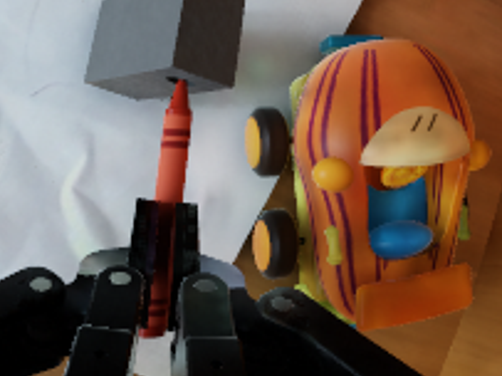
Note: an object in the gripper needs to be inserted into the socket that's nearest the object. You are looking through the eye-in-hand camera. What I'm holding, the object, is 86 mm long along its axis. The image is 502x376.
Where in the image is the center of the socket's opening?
(181, 81)
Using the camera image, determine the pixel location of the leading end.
(182, 80)
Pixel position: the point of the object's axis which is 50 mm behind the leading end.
(165, 230)
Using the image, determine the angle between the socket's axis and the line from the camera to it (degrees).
76°
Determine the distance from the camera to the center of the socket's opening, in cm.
20.3 cm
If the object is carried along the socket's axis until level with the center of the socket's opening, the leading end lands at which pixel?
(183, 76)
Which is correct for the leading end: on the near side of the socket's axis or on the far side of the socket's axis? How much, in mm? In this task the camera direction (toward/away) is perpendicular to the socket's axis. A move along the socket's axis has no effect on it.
Hard to tell from this view: somewhere between 13 mm to the near side and 2 mm to the far side. I'd look again from closer, or from another side.
